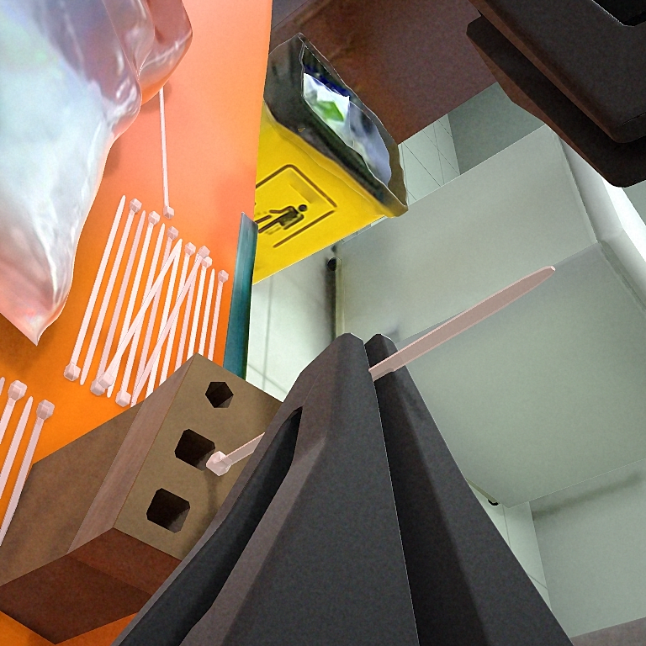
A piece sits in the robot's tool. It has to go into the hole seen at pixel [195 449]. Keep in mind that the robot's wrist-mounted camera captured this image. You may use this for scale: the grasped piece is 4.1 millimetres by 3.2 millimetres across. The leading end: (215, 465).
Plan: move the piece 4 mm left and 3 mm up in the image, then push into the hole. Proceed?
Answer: Not yet. Twist the piece 10° counterclockwise, as seen from its tail end. Then make that move, and slide it straight in.
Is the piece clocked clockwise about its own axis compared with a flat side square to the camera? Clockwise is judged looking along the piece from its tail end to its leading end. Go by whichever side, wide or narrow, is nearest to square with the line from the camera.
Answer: no
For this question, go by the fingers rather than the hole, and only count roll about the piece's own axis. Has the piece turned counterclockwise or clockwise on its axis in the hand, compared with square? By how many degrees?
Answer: clockwise, 12°
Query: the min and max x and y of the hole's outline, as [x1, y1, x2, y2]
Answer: [172, 426, 217, 472]
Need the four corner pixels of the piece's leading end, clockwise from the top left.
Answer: (211, 454), (226, 465), (219, 477), (203, 466)
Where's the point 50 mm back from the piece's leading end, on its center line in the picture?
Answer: (336, 393)
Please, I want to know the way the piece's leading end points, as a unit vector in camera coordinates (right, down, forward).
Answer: [-0.50, 0.38, 0.78]
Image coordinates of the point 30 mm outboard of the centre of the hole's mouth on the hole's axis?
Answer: (257, 408)
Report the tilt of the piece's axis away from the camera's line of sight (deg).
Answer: 27°
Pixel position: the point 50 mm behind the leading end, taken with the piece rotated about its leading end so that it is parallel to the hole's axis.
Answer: (338, 393)
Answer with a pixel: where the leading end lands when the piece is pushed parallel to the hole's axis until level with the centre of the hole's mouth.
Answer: (213, 467)
